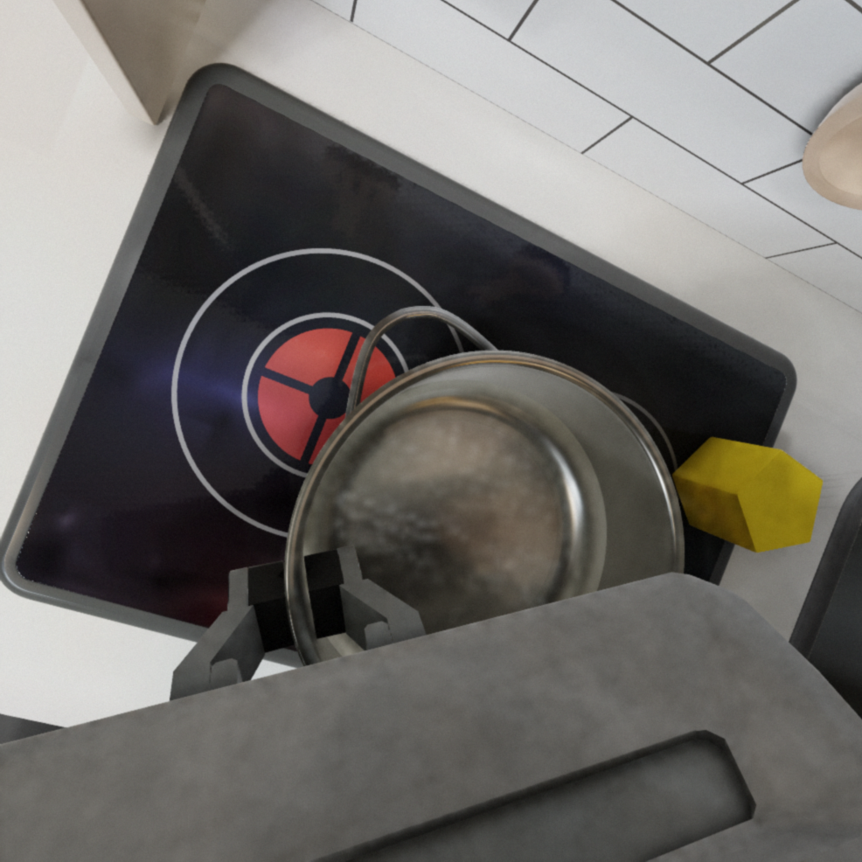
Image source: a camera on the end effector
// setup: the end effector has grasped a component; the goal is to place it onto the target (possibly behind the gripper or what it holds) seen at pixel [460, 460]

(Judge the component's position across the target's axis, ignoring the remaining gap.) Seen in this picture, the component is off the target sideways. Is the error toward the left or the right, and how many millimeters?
Toward the left, 6 mm

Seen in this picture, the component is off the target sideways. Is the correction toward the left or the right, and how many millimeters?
Toward the right, 6 mm

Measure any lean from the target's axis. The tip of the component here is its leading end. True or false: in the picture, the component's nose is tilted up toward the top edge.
False

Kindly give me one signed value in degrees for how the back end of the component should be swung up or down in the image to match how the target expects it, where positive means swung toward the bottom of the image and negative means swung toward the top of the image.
+7°

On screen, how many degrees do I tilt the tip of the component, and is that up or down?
7°, up

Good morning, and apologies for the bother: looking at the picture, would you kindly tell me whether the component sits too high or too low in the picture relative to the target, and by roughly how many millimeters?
Too low, by 25 mm
